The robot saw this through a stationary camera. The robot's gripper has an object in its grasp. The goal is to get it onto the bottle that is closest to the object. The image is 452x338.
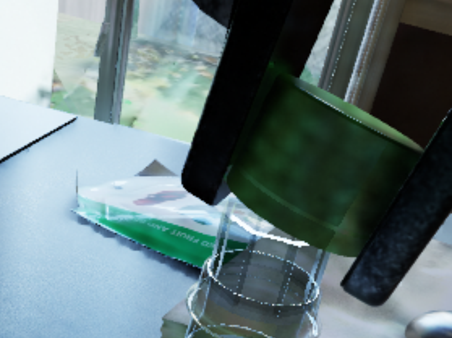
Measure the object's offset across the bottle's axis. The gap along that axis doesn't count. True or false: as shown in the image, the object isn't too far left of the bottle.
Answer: True
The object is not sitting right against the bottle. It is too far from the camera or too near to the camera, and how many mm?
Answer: Too near to the camera, by 3.9 mm.
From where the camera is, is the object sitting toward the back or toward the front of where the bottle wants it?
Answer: front
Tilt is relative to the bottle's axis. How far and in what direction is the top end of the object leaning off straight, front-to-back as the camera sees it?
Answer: 5° away from the camera
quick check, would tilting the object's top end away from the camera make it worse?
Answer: yes
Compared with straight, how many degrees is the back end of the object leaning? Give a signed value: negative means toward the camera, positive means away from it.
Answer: +5°
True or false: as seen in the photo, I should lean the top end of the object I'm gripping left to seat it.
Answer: True
